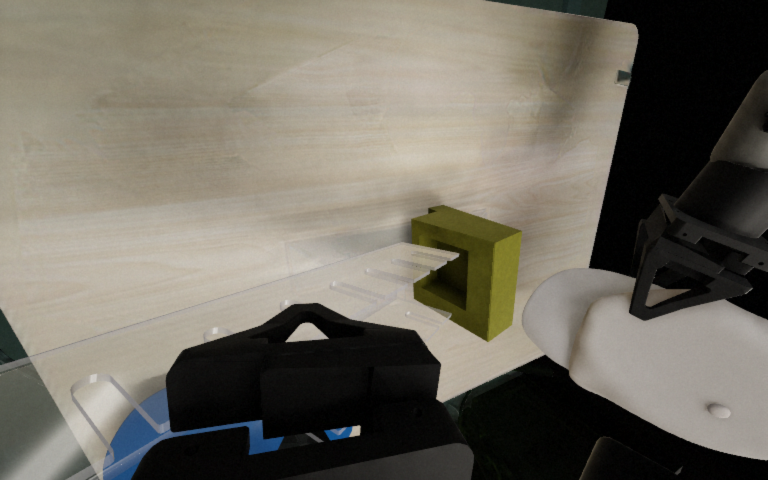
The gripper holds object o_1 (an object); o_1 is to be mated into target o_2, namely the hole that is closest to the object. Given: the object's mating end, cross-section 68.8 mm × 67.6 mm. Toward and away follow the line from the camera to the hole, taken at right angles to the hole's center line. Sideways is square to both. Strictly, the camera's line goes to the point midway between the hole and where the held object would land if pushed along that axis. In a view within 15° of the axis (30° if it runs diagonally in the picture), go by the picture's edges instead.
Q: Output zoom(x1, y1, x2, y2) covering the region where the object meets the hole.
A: zoom(230, 160, 530, 460)
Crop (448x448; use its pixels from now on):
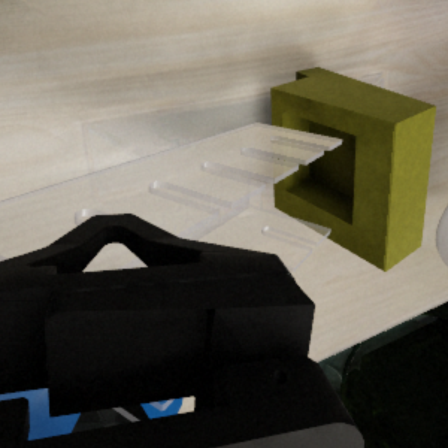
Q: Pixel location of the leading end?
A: (290, 175)
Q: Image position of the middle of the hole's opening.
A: (315, 165)
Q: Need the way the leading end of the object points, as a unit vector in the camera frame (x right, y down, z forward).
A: [0.53, -0.14, 0.84]
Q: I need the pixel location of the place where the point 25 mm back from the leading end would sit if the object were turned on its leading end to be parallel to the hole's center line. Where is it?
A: (264, 187)
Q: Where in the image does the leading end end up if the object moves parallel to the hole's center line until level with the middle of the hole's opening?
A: (313, 165)
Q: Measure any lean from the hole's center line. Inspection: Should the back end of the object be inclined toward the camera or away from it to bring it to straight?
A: The back end should be inclined 24° away from the camera.
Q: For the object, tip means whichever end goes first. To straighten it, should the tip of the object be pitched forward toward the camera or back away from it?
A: The tip should be pitched forward toward the camera.
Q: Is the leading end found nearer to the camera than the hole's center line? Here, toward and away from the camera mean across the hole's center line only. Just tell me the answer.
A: No
